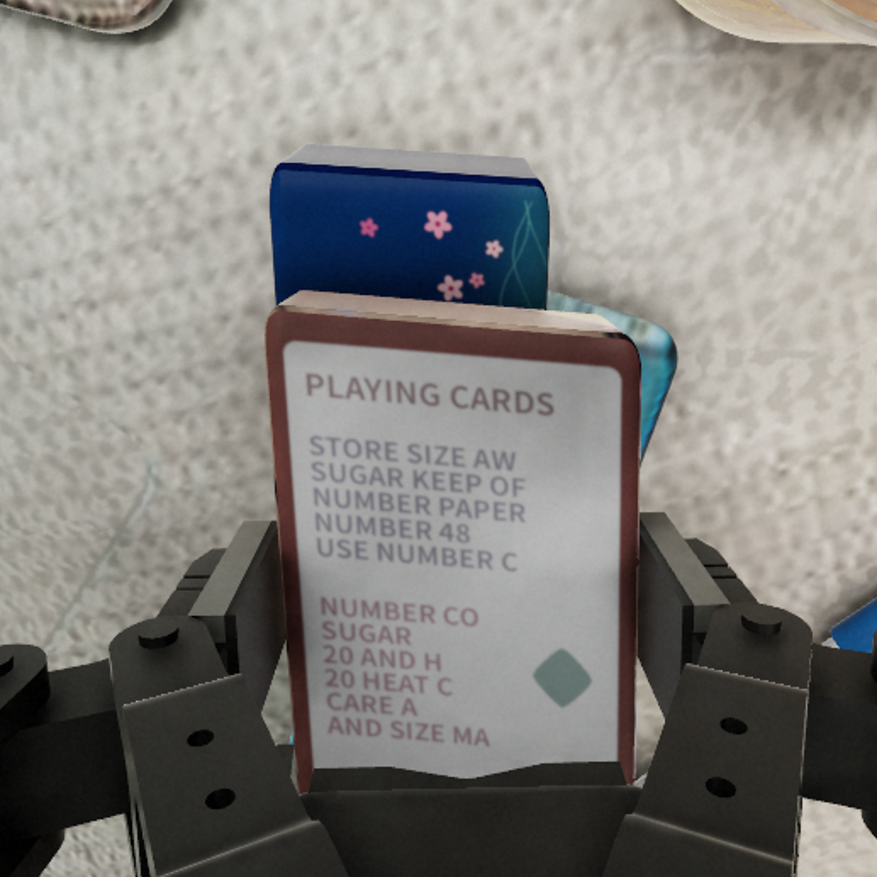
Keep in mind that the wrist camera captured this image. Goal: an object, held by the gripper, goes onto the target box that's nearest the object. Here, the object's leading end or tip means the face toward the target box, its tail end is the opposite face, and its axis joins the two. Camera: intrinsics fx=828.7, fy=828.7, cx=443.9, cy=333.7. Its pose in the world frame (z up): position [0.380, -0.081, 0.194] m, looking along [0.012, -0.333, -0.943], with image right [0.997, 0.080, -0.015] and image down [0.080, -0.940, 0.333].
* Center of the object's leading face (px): (454, 595)
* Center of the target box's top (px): (413, 571)
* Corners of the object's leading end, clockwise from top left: (287, 295), (617, 292), (602, 864), (309, 867)
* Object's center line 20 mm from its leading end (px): (456, 649)
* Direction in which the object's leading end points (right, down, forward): [0.00, -0.16, 0.99]
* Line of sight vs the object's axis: 27 degrees
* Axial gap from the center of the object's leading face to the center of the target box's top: 14.1 mm
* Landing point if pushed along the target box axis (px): (454, 553)

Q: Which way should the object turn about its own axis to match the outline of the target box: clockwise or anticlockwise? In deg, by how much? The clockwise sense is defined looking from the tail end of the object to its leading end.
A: Clockwise, 1 degree

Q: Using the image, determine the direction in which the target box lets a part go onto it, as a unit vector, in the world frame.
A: [0.00, 0.00, -1.00]

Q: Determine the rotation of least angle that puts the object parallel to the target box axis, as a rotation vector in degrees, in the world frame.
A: [10, 0, 0]

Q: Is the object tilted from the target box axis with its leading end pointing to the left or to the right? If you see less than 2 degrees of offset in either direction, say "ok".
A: ok

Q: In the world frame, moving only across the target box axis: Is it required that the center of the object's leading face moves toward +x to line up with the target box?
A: No

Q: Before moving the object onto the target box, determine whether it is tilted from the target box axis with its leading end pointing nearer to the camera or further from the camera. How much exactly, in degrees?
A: Further, 10 degrees

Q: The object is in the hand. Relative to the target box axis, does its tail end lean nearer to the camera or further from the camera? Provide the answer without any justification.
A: Nearer

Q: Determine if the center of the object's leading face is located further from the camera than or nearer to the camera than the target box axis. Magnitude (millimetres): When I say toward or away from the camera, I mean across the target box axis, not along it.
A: Nearer, 5.0 mm

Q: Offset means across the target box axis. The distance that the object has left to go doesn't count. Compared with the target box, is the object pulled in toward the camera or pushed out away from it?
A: Pulled in

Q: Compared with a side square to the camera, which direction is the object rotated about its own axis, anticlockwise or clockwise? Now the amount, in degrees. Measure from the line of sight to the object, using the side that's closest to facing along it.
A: Clockwise, 1 degree
